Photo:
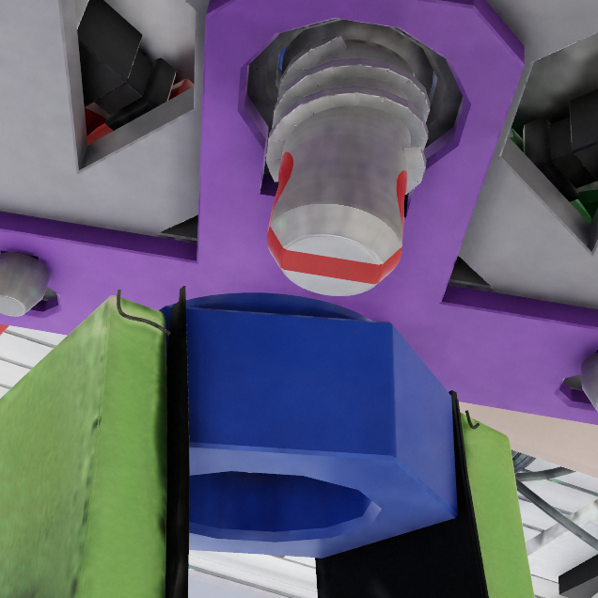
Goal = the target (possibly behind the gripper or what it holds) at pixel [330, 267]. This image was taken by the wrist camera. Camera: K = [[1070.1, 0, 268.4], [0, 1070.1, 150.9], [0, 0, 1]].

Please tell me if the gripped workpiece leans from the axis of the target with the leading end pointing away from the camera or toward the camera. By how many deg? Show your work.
If it were straight, the gripped workpiece would be seen about 59° from end-on
It's seen about 67° from end-on
Its back end leans 67 - 59 = 8° away from the camera, so its leading end points toward the camera
So: Toward, 8 degrees
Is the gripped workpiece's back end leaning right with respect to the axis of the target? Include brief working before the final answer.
Leading end at (262, 348)
10 mm back along its center line: (258, 446)
If it were straight, that would be at (246, 439)
The difference has a component of 12.5 px right
At about 10.5 px/mm, that's 12.5 / 10.5 = 1.2 mm
Its back end leans asin(1.2 / 10) = 7° that way, so its leading end points left
So: Yes
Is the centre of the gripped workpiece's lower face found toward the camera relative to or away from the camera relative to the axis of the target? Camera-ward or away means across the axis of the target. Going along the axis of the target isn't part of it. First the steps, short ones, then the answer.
Leading end at (262, 348), target at (330, 267)
Gap along the axis ≈ 16.9 mm
Pushed straight on, it lands at (285, 218)
Its miss has a component of 40.7 px toward the camera
Scale that way ≈ 5.27 px/mm
Offset = 40.7 / 5.27 = 7.7 mm
So: Toward
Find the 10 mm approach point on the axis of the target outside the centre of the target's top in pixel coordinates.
(321, 340)
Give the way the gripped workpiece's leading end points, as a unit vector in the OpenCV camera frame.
[0.04, -0.83, 0.56]
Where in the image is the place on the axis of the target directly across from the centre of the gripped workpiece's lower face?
(313, 395)
